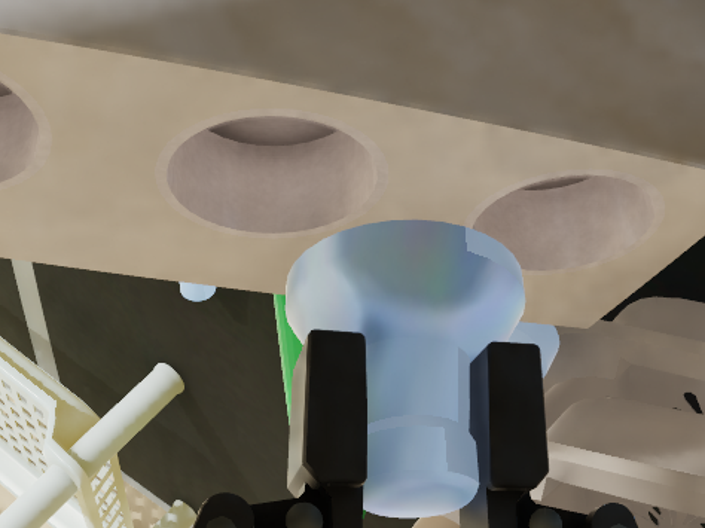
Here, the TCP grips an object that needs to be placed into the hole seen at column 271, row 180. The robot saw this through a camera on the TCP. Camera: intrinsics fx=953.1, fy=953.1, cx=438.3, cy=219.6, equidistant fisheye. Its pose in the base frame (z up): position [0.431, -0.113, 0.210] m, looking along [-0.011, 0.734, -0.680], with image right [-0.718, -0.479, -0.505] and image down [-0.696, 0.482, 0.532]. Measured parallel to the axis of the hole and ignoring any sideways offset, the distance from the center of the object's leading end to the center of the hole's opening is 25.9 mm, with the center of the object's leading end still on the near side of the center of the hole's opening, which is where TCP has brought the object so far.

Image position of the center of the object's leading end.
[404, 289]
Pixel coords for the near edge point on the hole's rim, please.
[263, 116]
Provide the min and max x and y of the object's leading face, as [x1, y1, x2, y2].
[285, 219, 521, 346]
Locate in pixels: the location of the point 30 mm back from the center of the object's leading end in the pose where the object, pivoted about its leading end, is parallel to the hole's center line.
[420, 485]
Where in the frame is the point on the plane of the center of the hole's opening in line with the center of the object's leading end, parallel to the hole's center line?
[393, 146]
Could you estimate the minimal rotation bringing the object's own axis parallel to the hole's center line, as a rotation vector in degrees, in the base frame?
[-3, -4, -3]
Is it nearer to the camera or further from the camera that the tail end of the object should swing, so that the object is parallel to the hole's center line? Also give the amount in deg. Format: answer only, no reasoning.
further, 5.3 degrees
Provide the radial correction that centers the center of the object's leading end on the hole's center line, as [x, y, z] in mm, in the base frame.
[11.4, 16.3, 9.8]
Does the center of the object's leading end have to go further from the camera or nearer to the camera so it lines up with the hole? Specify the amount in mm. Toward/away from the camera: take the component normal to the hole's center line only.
further, 8.6 mm
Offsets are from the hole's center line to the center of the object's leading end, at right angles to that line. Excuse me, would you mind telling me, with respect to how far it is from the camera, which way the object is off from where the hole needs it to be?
Too near the camera
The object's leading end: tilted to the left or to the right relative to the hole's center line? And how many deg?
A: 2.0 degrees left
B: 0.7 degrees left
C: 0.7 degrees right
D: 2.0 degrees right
D
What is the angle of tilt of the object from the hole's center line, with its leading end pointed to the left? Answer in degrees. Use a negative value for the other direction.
-2.0
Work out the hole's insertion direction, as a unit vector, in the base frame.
[0.65, 0.00, -0.76]
